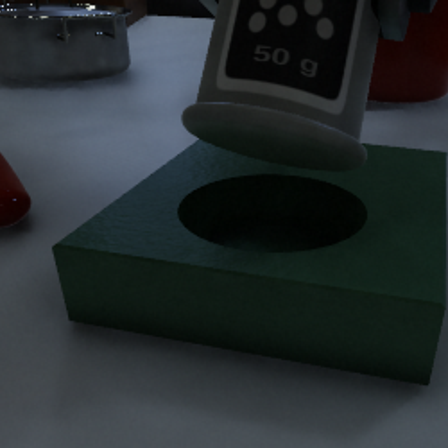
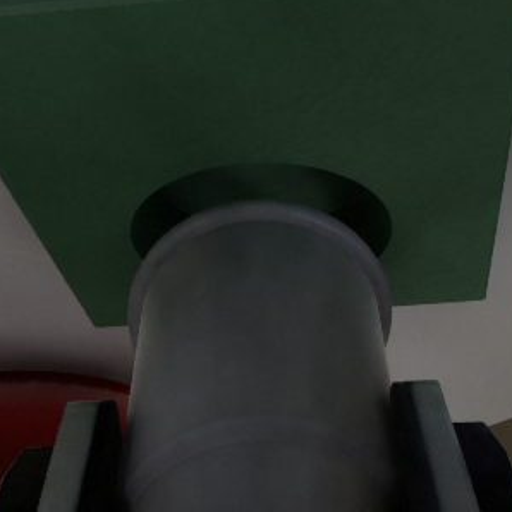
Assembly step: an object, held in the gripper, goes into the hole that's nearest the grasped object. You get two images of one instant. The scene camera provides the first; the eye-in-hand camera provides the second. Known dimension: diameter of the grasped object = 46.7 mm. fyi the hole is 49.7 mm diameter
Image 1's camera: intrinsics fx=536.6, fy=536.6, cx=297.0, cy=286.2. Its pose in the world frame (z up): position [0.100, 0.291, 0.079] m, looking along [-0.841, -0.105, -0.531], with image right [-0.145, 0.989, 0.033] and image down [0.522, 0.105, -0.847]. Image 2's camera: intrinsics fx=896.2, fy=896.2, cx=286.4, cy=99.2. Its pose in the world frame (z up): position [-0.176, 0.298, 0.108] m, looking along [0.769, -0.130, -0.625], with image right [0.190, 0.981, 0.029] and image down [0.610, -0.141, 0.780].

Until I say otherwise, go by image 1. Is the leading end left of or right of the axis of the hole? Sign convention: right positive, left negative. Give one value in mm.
-0.2
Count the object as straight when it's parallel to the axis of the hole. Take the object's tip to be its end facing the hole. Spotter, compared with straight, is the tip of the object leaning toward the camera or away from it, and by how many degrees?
Toward the camera, 28.3°
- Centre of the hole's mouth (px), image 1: (273, 207)
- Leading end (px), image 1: (273, 150)
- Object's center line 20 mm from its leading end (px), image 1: (289, 70)
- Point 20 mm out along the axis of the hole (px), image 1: (274, 132)
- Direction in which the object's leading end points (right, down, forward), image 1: [-0.20, 0.98, 0.06]
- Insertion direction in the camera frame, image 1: [-0.03, 0.85, 0.53]
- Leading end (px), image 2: (260, 310)
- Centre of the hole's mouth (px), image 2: (261, 236)
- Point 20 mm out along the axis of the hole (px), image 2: (263, 335)
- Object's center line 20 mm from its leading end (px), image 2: (261, 382)
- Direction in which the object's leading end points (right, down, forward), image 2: [-0.03, -0.36, 0.93]
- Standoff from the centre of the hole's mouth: 15.3 mm
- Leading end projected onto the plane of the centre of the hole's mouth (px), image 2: (259, 235)
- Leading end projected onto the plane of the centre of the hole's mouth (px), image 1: (272, 206)
